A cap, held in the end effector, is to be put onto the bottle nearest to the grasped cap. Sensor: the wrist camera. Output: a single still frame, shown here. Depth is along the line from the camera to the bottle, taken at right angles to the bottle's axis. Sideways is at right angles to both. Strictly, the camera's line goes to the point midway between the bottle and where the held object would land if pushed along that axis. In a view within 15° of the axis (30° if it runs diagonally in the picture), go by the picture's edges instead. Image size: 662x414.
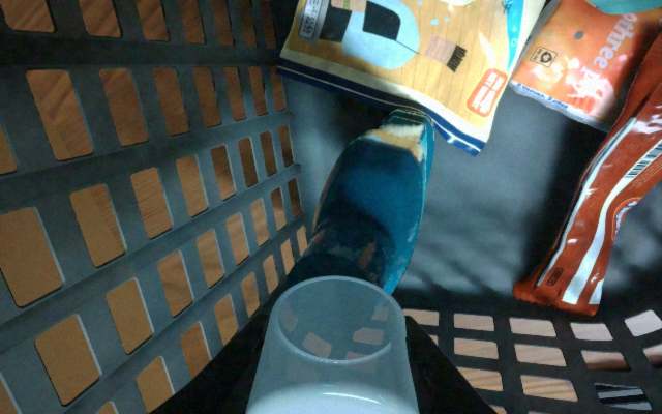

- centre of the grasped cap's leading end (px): [337, 323]
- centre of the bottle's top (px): [328, 297]
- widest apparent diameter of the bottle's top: 95 px
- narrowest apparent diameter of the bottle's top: 75 px
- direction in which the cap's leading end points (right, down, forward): [0.06, -0.54, 0.84]
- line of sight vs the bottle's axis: 39 degrees
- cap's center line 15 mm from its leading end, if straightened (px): [317, 368]
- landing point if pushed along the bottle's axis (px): [347, 302]
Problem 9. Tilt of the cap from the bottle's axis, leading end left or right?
left
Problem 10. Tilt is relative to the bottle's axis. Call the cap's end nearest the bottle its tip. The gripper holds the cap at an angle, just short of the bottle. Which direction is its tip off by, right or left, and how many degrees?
Left, 17 degrees
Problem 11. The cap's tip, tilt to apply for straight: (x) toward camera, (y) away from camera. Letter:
y
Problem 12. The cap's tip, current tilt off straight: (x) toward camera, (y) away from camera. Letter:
x
